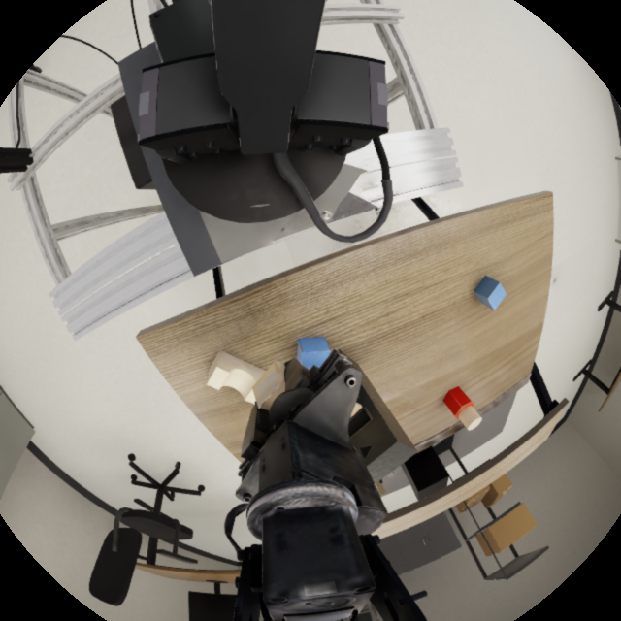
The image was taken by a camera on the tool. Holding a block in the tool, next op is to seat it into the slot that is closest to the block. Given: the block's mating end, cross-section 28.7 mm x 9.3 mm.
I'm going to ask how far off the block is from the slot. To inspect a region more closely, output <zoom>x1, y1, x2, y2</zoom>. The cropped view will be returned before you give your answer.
<zoom>270, 340, 410, 480</zoom>
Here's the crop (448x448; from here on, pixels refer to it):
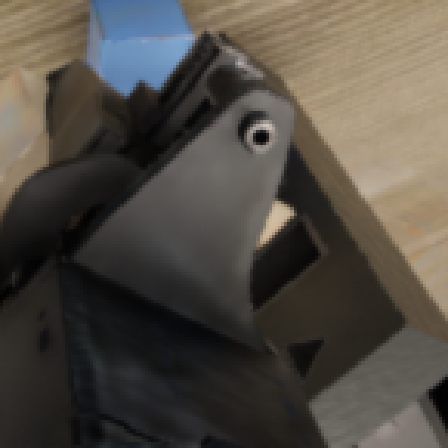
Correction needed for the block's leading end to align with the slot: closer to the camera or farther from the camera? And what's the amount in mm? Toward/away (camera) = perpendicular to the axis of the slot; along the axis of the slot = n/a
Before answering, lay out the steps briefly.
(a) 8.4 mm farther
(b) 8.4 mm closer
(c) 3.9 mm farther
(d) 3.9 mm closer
Leading end at [258, 244], slot at [265, 276]
Gap along the axis ≈ 4.9 mm
Pushed straight in, it lands at [268, 250]
Its miss has a component of 10.1 px farther from the camera
Scale that way ≈ 2.56 px/mm
Offset = 10.1 / 2.56 = 3.9 mm
Answer: d
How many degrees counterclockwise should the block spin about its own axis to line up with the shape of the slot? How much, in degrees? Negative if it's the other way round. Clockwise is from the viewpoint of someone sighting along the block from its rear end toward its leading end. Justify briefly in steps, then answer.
Across its leading end, its midline runs from [223, 277] to [294, 210]
Matched to the slot, that would run from [223, 277] to [293, 210]
So it's rolled about 0°
Answer: 0
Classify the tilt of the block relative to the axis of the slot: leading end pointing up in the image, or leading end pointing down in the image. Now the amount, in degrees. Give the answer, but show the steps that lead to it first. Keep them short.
Leading end at [258, 244]
50 mm back along its center line: [128, 199]
If it were straight, that would be at [132, 172]
The difference has a component of 25.6 px down in the image
At about 4.12 px/mm, that's 25.6 / 4.12 = 6.2 mm
Its rear end leans asin(6.2 / 50) = 7° that way, so its leading end points up in the image
Answer: Up, 7°
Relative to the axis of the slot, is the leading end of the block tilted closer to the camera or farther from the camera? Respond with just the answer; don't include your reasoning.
Farther
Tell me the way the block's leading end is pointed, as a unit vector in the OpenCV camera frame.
[0.71, 0.48, 0.51]
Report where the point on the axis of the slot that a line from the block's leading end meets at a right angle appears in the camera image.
[254, 270]
